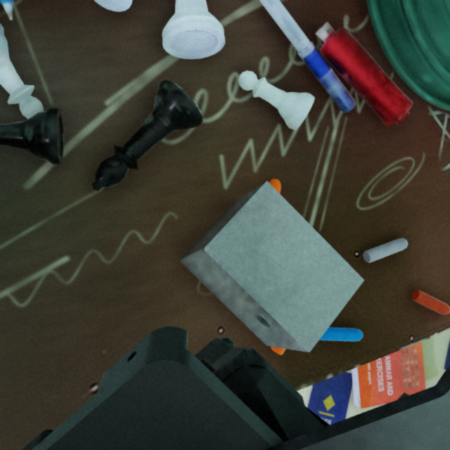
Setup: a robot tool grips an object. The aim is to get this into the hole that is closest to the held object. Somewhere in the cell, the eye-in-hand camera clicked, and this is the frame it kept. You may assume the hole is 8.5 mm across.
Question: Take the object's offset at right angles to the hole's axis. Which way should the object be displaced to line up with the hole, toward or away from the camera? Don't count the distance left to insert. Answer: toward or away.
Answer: away
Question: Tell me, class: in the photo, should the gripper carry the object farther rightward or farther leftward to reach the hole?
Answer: It should carry it farther rightward.
